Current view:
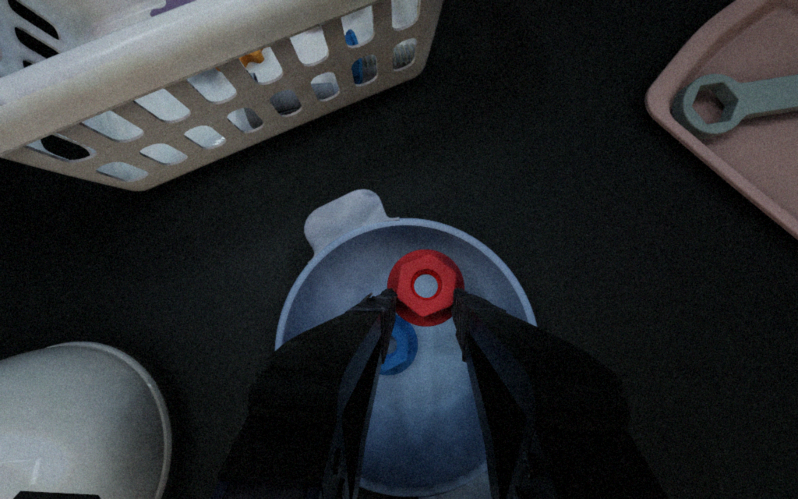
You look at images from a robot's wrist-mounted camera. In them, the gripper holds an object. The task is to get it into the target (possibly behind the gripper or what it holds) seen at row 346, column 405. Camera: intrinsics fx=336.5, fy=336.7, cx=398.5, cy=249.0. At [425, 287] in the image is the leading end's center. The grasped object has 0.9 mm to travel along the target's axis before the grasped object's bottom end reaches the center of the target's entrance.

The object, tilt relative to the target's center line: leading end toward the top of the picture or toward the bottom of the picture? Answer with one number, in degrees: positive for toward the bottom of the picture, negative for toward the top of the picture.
+1
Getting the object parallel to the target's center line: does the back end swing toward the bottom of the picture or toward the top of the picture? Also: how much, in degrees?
1° down
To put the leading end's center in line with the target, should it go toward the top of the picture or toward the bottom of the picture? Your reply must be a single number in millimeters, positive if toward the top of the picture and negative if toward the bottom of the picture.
-26
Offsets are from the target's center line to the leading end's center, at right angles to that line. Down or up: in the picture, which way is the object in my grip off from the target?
up
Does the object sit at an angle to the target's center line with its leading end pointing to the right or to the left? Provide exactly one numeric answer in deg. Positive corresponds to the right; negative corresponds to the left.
+1
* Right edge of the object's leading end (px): [464, 287]
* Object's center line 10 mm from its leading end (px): [426, 285]
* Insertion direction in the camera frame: [0.04, 0.19, 0.98]
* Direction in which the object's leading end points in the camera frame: [0.05, 0.21, 0.98]
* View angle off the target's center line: 5°
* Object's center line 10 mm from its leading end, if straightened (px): [426, 285]
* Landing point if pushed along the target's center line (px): [425, 287]
